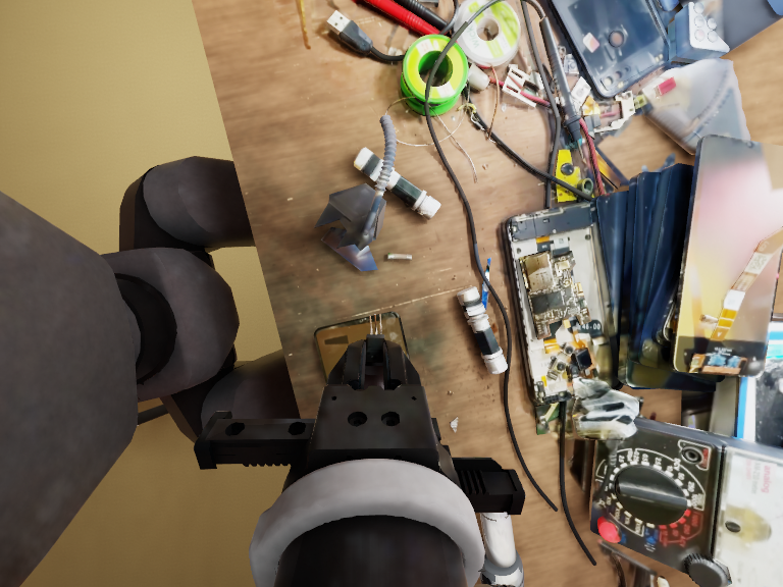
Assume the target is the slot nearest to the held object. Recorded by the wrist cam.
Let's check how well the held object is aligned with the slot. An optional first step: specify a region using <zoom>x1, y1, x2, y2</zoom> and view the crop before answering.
<zoom>320, 290, 430, 400</zoom>
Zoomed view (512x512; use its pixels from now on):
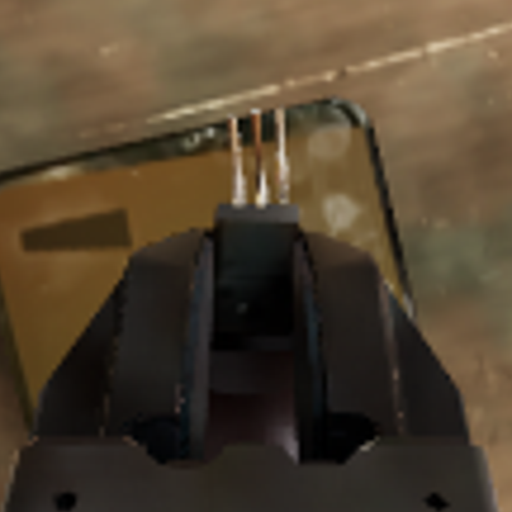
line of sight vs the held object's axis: 57 degrees
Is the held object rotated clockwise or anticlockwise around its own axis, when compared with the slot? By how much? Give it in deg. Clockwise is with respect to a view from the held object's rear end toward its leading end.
0 degrees
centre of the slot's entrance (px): (248, 339)
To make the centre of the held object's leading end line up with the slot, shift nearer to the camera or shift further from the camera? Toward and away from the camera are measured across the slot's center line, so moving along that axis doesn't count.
nearer
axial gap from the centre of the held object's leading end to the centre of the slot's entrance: 1.2 mm
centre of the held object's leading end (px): (248, 325)
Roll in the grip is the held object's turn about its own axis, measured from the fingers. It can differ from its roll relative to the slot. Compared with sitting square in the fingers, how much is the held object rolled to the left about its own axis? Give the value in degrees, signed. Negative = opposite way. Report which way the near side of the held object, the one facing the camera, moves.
0
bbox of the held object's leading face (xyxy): [203, 315, 292, 335]
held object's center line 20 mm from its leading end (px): (253, 191)
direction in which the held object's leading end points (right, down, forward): [-0.05, 0.93, 0.35]
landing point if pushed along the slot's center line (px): (248, 332)
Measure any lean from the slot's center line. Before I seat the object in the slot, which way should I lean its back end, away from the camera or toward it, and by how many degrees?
Toward the camera, by 3 degrees.
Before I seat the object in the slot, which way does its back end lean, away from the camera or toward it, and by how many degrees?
Away from the camera, by 3 degrees.
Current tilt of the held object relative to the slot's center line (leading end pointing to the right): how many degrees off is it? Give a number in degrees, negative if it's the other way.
-1
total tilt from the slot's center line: 3 degrees
